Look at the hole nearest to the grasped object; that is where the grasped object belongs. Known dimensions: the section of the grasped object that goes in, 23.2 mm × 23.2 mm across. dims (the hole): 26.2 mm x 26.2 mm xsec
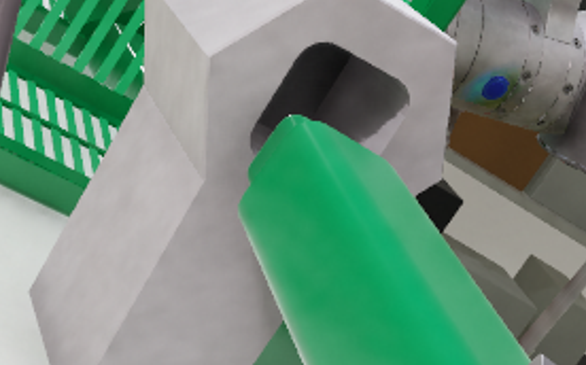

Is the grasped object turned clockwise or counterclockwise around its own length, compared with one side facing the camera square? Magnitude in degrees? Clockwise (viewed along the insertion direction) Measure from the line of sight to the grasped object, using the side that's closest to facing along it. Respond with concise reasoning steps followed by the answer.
Across its leading end, its midline runs from (274, 196) to (324, 126)
Square to the camera, that would run from (260, 184) to (337, 140)
So it's rolled about 27° counterclockwise
So: counterclockwise, 27°

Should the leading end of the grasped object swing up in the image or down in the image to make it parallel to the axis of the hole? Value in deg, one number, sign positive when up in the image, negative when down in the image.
0

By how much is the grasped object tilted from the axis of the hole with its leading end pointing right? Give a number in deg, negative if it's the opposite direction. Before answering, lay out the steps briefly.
Leading end at (298, 162)
50 mm back along its center line: (375, 296)
If it were straight, that would be at (400, 290)
The difference has a component of 24.8 px left
At about 6.22 px/mm, that's 24.8 / 6.22 = 4.0 mm
Its tail end leans asin(4.0 / 50) = 5° that way, so its leading end points right
So: +5

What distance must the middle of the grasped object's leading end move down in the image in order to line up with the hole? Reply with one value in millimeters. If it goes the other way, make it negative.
-4.9
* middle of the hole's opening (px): (331, 121)
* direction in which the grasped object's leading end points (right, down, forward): [-0.23, -0.41, 0.88]
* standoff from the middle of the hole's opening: 5.8 mm
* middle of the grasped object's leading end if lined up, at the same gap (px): (341, 132)
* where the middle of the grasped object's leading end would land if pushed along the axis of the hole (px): (289, 150)
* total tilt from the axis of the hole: 5°
